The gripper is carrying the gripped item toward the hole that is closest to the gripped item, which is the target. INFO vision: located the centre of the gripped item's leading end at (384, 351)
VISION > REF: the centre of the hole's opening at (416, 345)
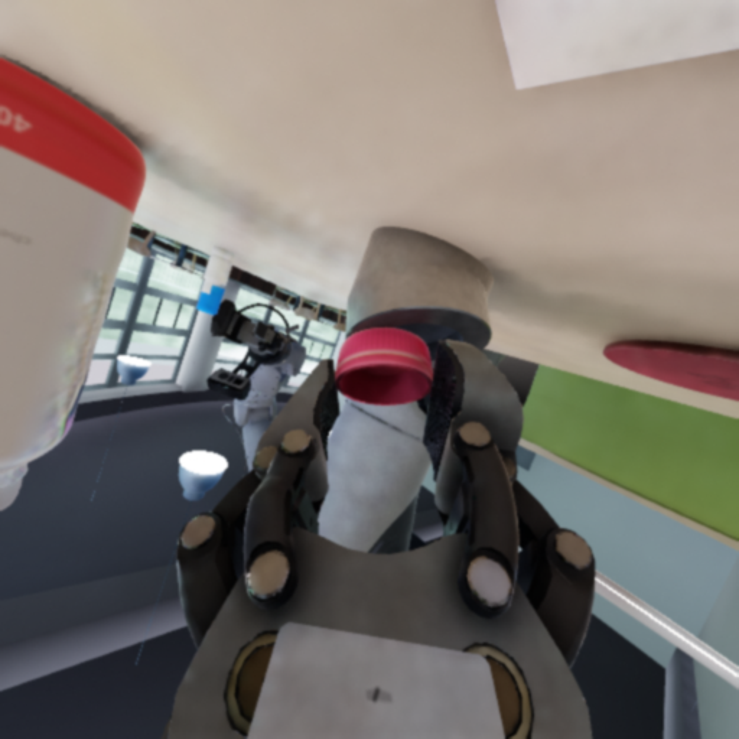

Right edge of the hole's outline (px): (462, 344)
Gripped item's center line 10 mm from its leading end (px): (383, 371)
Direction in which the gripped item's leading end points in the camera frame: [0.04, -0.88, 0.48]
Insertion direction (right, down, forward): [0.02, -0.94, 0.35]
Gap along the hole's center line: 4.8 mm
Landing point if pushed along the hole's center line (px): (384, 342)

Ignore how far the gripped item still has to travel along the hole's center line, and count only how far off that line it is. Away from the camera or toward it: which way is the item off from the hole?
toward

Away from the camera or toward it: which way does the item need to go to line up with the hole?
away

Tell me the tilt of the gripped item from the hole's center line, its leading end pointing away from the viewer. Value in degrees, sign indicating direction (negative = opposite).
8.2

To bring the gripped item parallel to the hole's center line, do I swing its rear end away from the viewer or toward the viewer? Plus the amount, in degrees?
Away, 8.2°
